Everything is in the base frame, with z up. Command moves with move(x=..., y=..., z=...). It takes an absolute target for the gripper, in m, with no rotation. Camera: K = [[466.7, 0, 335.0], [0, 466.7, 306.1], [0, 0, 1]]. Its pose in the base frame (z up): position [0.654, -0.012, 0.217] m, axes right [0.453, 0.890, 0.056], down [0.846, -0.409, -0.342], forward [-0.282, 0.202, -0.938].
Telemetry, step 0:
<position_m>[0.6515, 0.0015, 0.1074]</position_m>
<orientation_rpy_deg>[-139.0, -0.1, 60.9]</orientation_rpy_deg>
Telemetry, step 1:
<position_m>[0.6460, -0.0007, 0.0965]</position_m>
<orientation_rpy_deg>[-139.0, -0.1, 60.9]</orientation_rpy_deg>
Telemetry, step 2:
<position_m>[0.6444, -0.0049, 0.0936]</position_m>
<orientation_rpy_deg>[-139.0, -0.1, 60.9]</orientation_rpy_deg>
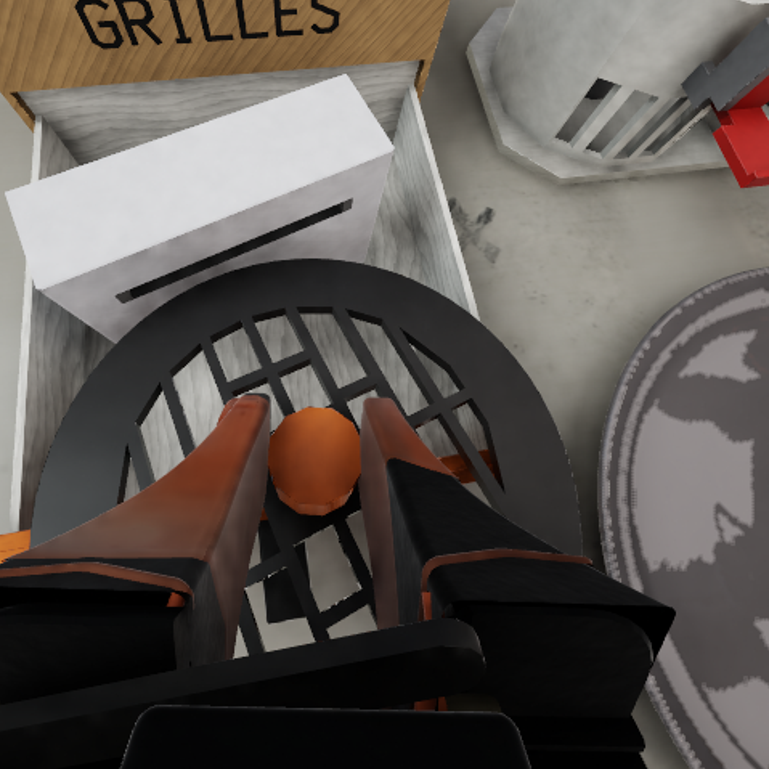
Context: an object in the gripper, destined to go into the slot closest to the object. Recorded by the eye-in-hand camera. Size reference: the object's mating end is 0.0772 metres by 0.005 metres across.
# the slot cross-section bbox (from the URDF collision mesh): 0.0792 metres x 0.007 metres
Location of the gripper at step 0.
[0.6515, 0.0015, 0.1074]
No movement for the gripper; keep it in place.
move(x=0.6444, y=-0.0049, z=0.0936)
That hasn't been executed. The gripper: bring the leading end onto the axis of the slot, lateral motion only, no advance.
move(x=0.6444, y=0.0035, z=0.1025)
